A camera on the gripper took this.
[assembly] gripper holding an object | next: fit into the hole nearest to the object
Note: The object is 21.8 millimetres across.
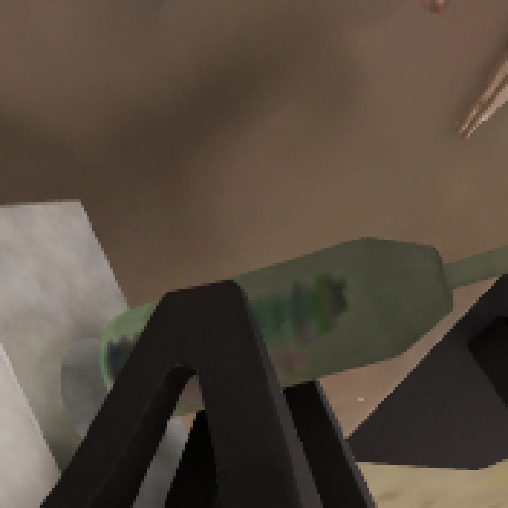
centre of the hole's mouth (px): (106, 396)
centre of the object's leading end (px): (130, 368)
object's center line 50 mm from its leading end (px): (385, 295)
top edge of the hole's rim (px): (82, 339)
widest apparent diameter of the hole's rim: 125 px
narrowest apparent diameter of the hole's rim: 80 px
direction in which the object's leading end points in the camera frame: [-0.87, 0.28, 0.41]
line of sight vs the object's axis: 57 degrees
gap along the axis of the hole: 5.3 mm
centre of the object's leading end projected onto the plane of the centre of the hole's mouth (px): (110, 378)

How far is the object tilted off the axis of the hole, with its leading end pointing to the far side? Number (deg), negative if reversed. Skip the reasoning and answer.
-3

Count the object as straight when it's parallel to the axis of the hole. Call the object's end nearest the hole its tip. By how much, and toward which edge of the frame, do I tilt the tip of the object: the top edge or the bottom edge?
7° toward the bottom edge

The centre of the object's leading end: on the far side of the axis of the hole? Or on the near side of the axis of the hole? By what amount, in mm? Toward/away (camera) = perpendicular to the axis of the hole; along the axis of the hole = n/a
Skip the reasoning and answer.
far side, 3.2 mm

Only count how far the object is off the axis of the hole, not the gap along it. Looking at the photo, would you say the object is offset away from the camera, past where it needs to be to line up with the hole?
Yes

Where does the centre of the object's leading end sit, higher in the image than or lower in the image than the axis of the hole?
higher

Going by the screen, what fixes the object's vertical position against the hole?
Bring it lower
